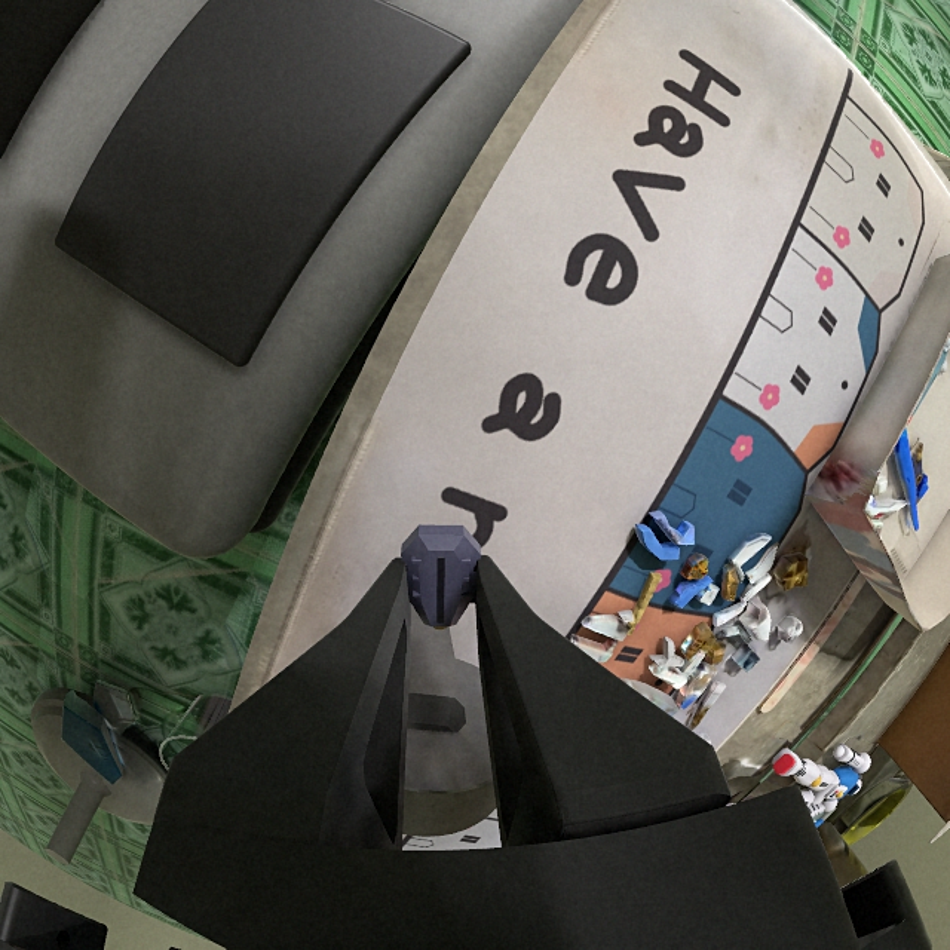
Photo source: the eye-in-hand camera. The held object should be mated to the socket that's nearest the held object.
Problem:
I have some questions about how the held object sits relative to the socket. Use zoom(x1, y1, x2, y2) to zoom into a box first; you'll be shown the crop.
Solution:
zoom(250, 480, 640, 870)
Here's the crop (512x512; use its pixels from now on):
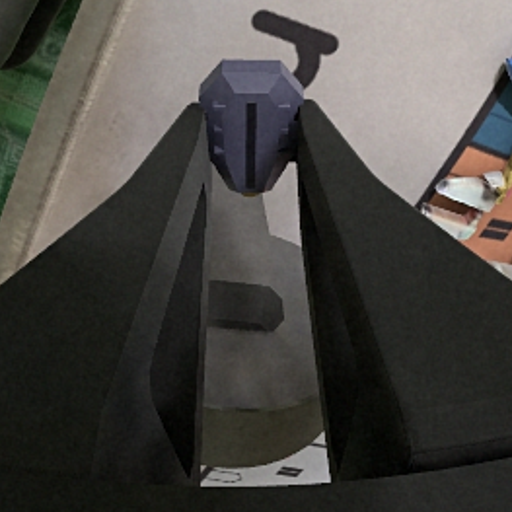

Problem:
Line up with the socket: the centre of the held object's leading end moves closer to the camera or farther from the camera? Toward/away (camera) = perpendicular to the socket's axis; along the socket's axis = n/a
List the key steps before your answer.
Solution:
Leading end at [250, 188], socket at [234, 305]
Gap along the axis ≈ 34.6 mm
Pushed straight in, it lands at [227, 309]
Its miss has a component of 6.2 px closer to the camera
Scale that way ≈ 3.07 px/mm
Offset = 6.2 / 3.07 = 2.0 mm
So: farther

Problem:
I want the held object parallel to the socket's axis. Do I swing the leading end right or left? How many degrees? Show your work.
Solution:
Leading end at [250, 188]
20 mm back along its center line: [251, 107]
If it were straight, that would be at [267, 98]
The difference has a component of 14.1 px left
At about 5.64 px/mm, that's 14.1 / 5.64 = 2.5 mm
Its back end leans asin(2.5 / 20) = 7° that way, so its leading end points right
So: left, 7°

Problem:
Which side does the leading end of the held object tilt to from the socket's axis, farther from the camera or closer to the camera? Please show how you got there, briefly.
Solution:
If it were straight, the held object would be seen about 55° from end-on
It's seen about 46° from end-on
Its back end leans 55 - 46 = 9° closer to the camera, so its leading end points farther from the camera
So: farther
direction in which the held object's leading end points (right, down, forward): [-0.05, 0.89, 0.45]
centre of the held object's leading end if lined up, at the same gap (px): [258, 184]
